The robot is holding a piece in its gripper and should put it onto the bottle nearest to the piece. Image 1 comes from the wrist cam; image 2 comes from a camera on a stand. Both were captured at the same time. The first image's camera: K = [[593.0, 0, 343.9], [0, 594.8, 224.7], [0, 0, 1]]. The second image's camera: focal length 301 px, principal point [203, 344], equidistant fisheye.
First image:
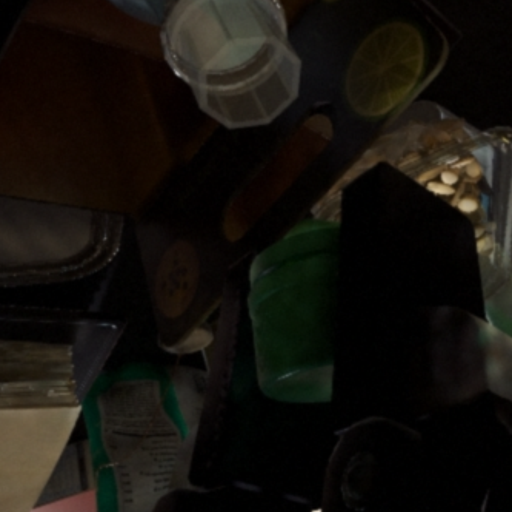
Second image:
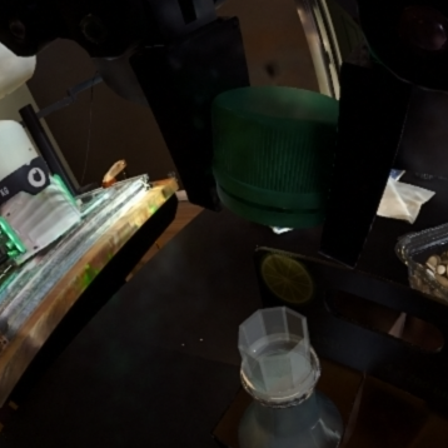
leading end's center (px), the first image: [328, 263]
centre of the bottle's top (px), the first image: [250, 84]
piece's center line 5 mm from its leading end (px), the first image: [332, 292]
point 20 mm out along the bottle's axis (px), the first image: [285, 152]
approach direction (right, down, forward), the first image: [-0.38, -0.70, 0.60]
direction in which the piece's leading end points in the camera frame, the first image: [-0.15, -0.87, 0.47]
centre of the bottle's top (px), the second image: [272, 331]
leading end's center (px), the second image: [280, 190]
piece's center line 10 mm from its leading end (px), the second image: [284, 145]
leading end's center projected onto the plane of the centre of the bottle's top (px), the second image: [300, 324]
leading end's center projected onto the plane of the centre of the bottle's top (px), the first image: [256, 118]
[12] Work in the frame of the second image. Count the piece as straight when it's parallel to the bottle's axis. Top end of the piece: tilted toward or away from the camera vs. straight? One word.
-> toward
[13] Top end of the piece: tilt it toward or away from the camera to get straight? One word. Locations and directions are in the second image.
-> away
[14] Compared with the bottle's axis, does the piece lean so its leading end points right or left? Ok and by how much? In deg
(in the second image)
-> left, 13°
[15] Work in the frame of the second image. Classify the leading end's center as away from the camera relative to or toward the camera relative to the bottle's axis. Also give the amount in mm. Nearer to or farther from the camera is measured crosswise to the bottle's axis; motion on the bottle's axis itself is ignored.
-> away, 1 mm
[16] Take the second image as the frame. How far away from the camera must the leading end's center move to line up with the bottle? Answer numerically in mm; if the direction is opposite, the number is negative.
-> -1
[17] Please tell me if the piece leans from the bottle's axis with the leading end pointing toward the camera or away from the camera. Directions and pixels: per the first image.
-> toward
